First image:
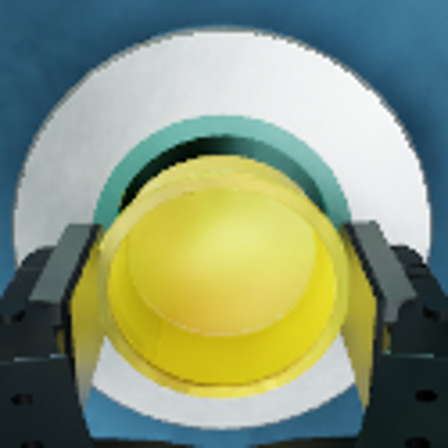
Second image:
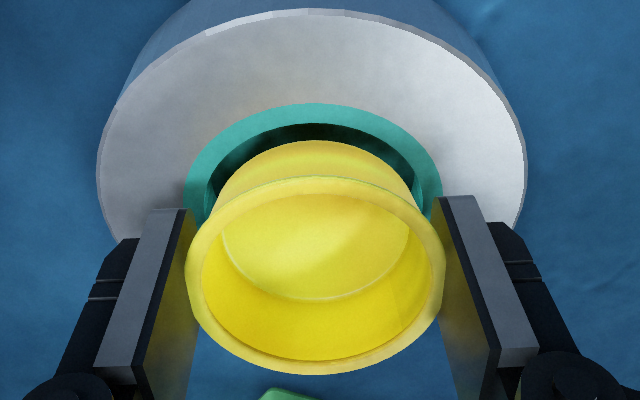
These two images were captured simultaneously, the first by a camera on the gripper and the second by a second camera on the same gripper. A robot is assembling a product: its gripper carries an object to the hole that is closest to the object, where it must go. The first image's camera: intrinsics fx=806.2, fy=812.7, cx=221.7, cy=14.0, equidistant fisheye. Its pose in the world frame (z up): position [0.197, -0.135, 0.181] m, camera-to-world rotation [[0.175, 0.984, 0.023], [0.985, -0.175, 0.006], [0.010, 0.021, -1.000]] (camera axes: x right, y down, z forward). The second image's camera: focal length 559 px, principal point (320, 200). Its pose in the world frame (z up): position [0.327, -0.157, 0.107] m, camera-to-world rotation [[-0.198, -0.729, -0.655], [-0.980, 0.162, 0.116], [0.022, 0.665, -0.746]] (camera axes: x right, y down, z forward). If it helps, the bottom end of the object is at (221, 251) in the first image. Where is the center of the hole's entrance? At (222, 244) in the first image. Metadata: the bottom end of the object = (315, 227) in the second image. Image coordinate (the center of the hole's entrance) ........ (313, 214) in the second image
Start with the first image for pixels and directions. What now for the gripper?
Swing the object's back end 7 degrees toward the viewer, pivoting on its leading end. Then push it straight in.
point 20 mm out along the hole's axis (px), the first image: (223, 277)
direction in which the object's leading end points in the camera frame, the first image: [-0.01, -0.15, 0.99]
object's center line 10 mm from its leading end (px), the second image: (315, 258)
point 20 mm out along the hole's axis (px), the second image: (315, 287)
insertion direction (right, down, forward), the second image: [-0.02, -0.67, 0.75]
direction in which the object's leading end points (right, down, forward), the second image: [-0.02, -0.56, 0.83]
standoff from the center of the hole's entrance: 4.1 mm
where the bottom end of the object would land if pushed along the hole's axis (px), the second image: (314, 213)
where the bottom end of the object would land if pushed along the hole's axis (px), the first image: (221, 245)
